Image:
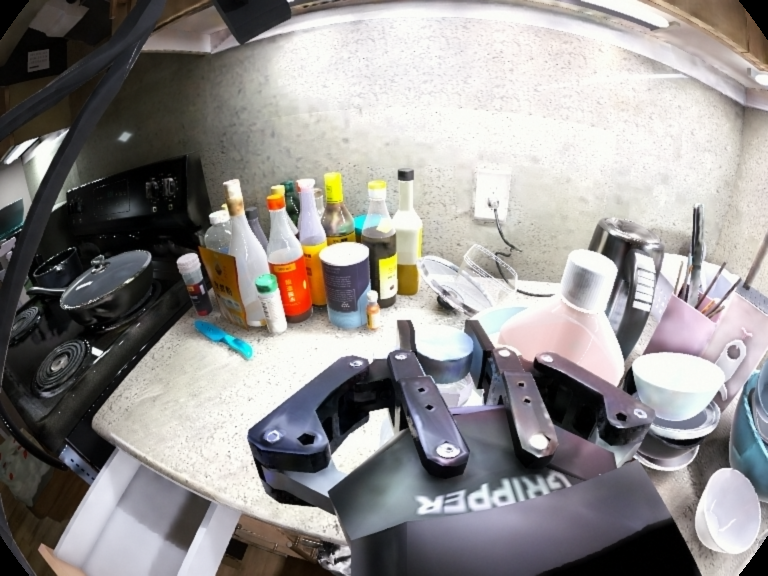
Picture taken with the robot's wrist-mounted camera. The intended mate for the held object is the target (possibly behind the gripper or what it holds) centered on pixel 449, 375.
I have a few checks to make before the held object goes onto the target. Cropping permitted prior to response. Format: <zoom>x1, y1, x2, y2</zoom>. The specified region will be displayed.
<zoom>370, 310, 480, 420</zoom>
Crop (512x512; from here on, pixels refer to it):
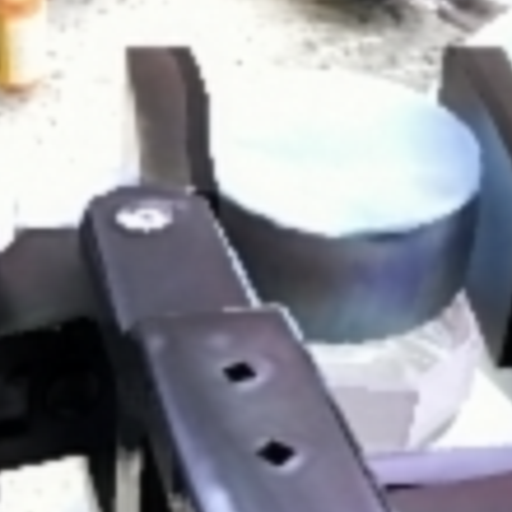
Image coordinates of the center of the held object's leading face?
(321, 252)
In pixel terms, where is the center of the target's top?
(371, 303)
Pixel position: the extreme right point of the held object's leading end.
(466, 271)
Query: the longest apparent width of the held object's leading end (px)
293 px
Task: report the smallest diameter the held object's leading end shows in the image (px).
174 px
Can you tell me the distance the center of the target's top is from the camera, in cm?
16.9 cm
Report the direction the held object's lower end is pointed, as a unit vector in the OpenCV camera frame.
[-0.02, 0.92, 0.40]
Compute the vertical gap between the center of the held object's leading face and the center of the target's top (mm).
7.4 mm
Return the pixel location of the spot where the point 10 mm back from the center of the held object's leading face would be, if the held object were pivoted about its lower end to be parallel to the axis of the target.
(330, 186)
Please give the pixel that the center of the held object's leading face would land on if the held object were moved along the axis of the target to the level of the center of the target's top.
(316, 296)
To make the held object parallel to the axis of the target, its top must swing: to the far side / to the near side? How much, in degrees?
near side, 9°
